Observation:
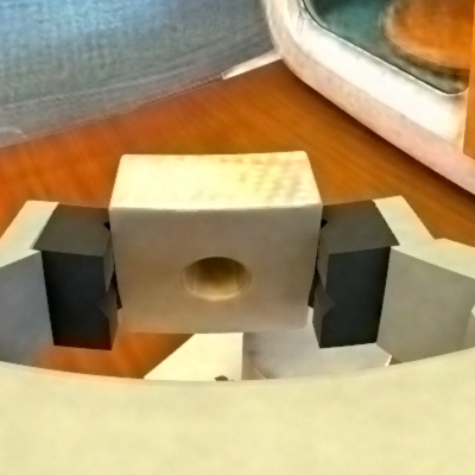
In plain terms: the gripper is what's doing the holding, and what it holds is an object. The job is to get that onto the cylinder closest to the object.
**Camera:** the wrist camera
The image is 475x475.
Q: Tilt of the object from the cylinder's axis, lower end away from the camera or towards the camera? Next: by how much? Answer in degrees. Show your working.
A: If it were straight, the object would be seen about 33° from end-on
It's seen about 41° from end-on
Its upper end leans 41 - 33 = 8° away from the camera, so its lower end points towards the camera
So: 8° towards
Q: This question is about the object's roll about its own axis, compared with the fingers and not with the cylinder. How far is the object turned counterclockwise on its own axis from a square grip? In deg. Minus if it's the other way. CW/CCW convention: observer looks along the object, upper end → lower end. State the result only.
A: 1
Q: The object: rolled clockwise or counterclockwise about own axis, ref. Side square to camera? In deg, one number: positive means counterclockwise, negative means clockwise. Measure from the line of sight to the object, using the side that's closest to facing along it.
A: 1
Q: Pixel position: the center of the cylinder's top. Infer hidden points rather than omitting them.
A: (320, 333)
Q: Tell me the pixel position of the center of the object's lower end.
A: (214, 304)
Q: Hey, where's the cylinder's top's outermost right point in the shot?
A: (397, 330)
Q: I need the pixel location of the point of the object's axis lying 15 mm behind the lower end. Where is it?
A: (214, 245)
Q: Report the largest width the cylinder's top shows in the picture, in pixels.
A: 154
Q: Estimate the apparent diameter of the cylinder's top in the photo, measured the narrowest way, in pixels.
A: 119
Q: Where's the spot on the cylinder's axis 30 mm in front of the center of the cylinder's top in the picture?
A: (338, 241)
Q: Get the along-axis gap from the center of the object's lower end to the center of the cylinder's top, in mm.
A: 13.8
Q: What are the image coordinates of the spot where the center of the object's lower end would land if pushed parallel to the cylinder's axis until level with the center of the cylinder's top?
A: (216, 340)
